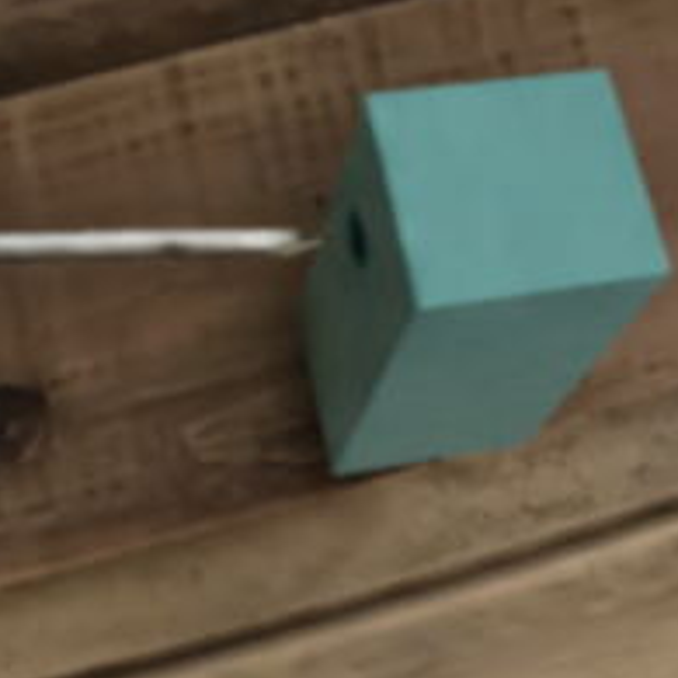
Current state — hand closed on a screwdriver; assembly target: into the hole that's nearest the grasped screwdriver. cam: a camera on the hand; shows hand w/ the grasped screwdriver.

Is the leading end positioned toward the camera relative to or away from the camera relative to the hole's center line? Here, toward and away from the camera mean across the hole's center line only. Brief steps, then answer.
Leading end at (335, 241), hole at (357, 241)
Gap along the axis ≈ 2.0 mm
Pushed straight in, it lands at (349, 239)
Its miss has a component of 8.1 px away from the camera
Scale that way ≈ 1.63 px/mm
Offset = 8.1 / 1.63 = 5.0 mm
Answer: away
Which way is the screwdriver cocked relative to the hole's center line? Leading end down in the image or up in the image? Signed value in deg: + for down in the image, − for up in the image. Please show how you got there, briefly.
Leading end at (335, 241)
30 mm back along its center line: (122, 245)
If it were straight, that would be at (124, 268)
The difference has a component of 23.1 px up in the image
At about 7.25 px/mm, that's 23.1 / 7.25 = 3.2 mm
Its rear end leans asin(3.2 / 30) = 6° that way, so its leading end points down in the image
Answer: +6
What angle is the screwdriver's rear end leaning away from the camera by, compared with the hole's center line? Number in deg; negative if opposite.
0
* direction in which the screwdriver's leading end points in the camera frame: [0.99, -0.02, 0.16]
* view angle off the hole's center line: 77 degrees
